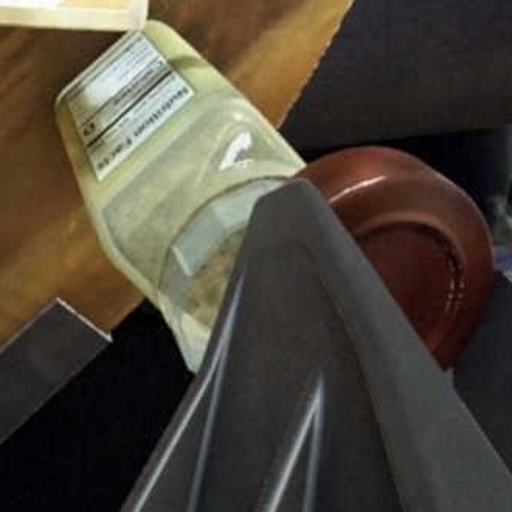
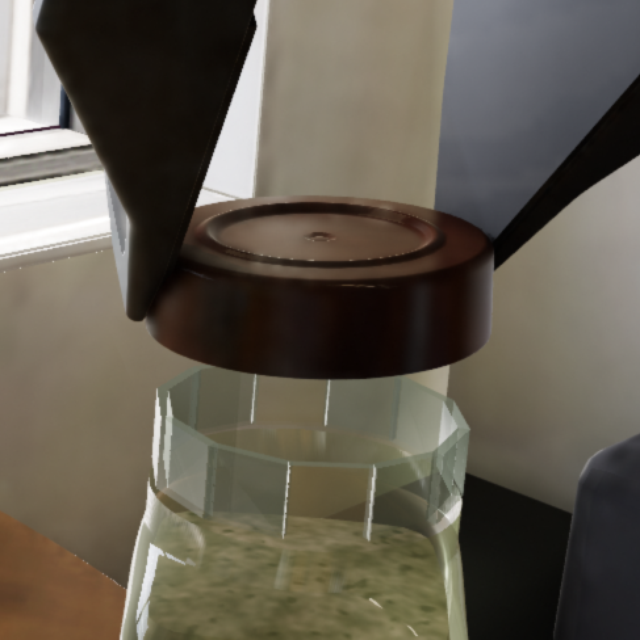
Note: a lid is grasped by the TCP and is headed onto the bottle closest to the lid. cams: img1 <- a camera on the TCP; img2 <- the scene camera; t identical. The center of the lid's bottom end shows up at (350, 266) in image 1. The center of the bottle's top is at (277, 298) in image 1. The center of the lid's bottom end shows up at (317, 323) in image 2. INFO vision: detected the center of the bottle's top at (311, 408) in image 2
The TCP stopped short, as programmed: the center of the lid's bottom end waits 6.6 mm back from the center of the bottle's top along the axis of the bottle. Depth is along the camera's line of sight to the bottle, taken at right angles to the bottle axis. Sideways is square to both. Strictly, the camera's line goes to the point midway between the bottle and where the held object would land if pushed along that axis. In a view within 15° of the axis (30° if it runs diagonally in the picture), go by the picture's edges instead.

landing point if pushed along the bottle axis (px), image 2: (313, 372)
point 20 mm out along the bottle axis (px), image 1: (328, 373)
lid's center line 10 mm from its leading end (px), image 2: (319, 249)
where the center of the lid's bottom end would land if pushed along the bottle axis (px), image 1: (332, 246)
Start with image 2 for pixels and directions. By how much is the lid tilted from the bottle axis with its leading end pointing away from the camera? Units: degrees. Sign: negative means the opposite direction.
0
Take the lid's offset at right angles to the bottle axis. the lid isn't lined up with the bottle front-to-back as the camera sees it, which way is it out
back, away from the camera
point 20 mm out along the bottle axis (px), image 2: (325, 253)
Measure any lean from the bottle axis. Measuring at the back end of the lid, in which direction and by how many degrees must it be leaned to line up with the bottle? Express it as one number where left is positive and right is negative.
-4°
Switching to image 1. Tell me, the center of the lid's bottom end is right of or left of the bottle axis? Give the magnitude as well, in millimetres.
right, 14 mm
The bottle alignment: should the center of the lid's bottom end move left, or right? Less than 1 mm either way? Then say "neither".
left
